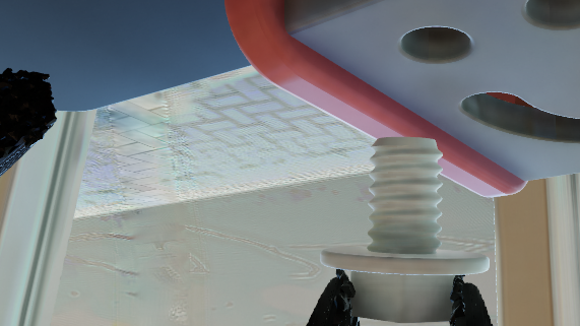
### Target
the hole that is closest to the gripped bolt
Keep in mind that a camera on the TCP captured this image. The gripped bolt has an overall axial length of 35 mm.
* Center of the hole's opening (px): (435, 45)
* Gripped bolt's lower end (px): (404, 139)
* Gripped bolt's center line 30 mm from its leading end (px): (401, 287)
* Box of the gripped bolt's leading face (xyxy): [372, 136, 437, 143]
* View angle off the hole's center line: 61.5°
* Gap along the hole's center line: 23.6 mm
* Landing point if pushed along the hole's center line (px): (407, 40)
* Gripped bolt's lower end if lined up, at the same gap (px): (434, 144)

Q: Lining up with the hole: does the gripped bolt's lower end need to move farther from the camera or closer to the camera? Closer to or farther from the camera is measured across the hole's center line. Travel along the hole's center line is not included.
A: Farther

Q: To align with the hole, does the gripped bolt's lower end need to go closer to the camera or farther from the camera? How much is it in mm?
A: Farther, 2.3 mm

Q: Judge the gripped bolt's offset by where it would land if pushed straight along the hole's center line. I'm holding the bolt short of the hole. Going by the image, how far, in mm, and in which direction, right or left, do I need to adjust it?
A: 6.3 mm, right

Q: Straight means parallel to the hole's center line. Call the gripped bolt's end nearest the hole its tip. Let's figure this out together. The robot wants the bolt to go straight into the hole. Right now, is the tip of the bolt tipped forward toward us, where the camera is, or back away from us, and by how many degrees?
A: Forward toward us, 15.1 degrees.
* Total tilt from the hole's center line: 15.1°
